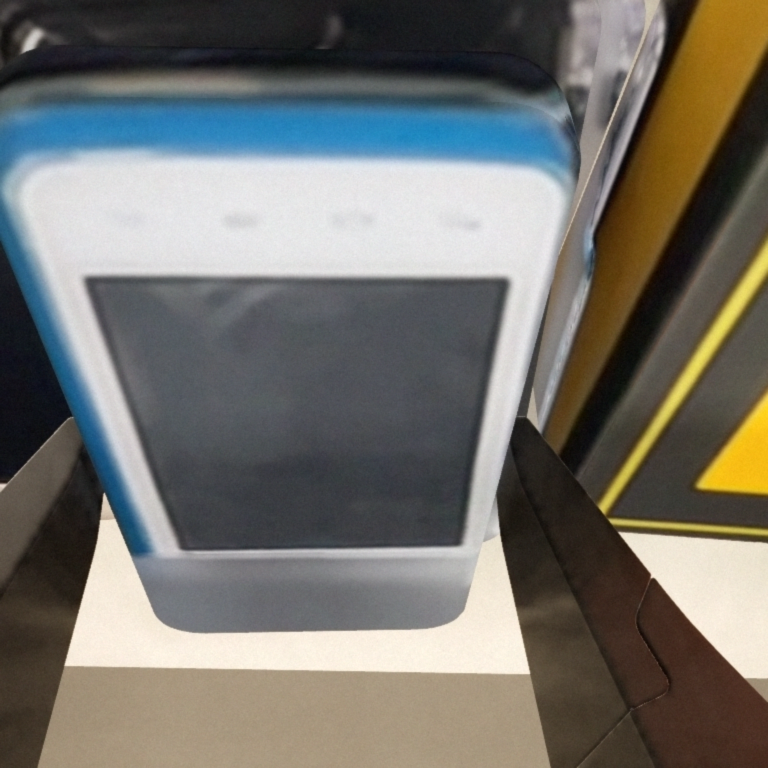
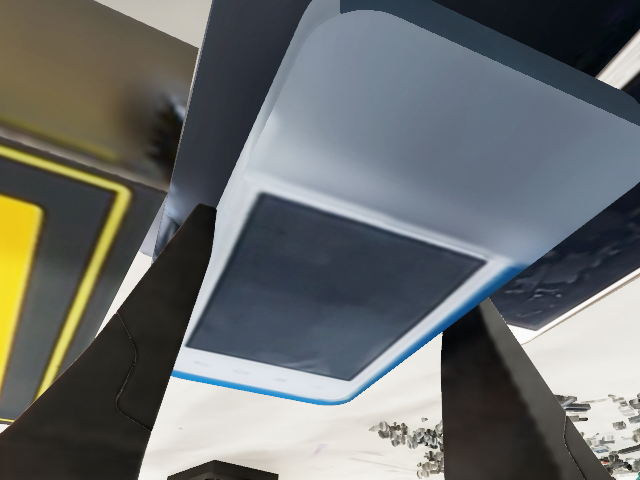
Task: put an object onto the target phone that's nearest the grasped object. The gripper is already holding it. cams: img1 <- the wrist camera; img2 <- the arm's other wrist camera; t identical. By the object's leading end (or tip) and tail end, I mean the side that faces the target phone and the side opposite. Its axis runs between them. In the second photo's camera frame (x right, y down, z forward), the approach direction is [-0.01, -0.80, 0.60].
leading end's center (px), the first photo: (302, 411)
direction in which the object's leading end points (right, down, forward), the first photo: [-0.03, -0.78, 0.62]
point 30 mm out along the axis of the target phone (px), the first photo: (317, 509)
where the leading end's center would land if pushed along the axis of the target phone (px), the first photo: (309, 327)

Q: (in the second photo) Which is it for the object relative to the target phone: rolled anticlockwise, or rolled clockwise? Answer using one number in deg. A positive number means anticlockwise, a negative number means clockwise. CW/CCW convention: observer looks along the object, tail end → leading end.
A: -3

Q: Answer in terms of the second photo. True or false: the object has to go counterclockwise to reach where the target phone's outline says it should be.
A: True.
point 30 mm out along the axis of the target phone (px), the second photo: (347, 278)

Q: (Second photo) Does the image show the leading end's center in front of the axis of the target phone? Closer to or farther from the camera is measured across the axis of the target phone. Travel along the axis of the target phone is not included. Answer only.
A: no

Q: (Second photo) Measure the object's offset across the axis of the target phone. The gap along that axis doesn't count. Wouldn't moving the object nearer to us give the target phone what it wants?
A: Yes
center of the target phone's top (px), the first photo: (326, 362)
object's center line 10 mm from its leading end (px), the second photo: (338, 293)
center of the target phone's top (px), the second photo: (342, 173)

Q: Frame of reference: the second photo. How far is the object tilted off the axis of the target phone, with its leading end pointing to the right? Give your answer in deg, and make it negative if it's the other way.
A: 2

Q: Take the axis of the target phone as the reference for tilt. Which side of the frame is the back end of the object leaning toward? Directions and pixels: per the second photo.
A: Left
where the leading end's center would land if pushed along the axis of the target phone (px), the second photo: (336, 200)

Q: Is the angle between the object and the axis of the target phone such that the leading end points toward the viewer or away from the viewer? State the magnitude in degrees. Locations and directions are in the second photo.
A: away, 1 degree
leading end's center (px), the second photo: (338, 257)
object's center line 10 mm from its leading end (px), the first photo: (300, 465)
